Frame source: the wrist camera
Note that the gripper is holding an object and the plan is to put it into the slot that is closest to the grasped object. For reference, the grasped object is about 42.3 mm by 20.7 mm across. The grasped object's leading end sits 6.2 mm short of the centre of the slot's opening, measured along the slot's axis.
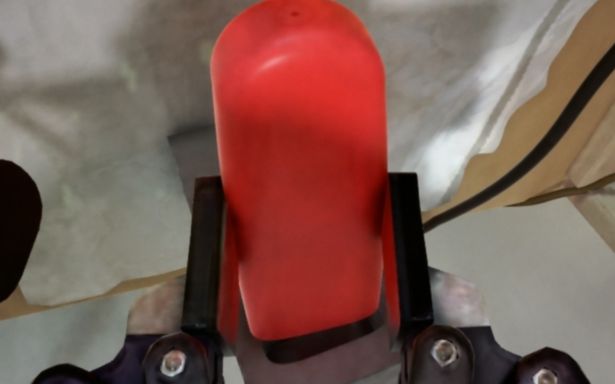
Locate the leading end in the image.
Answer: [312, 302]
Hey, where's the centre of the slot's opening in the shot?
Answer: [323, 318]
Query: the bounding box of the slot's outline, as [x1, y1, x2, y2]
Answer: [256, 278, 387, 364]
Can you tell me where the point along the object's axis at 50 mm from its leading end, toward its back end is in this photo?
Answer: [305, 205]
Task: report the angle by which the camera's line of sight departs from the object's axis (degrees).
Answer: 29°
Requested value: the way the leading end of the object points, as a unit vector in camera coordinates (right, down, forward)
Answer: [0.00, 0.64, 0.77]
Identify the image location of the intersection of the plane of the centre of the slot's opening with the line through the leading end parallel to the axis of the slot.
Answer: [312, 311]
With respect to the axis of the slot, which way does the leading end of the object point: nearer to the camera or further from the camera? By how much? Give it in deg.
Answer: nearer, 1°
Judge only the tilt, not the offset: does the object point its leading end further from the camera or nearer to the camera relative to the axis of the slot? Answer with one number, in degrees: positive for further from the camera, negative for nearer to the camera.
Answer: -1
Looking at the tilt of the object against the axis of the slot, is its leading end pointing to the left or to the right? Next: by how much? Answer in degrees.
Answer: right, 1°
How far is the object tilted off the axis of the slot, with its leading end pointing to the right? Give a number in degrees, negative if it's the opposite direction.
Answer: +1
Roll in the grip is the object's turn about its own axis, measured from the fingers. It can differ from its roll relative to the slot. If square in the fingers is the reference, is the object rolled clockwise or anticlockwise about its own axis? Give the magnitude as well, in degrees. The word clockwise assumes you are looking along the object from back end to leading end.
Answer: anticlockwise, 12°
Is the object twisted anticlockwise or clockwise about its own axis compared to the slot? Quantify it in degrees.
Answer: clockwise, 8°
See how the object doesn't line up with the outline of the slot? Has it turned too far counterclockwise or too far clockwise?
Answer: clockwise
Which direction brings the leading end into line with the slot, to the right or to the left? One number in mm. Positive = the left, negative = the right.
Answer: -3
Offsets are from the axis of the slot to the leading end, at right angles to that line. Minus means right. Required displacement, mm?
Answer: -3 mm
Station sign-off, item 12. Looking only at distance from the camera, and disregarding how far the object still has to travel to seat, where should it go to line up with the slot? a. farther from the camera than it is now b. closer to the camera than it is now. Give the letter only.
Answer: b
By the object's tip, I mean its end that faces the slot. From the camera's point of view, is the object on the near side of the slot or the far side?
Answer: The far side.
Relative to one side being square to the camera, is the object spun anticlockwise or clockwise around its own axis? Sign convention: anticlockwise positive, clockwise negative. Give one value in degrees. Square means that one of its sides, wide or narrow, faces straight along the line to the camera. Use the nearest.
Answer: +10
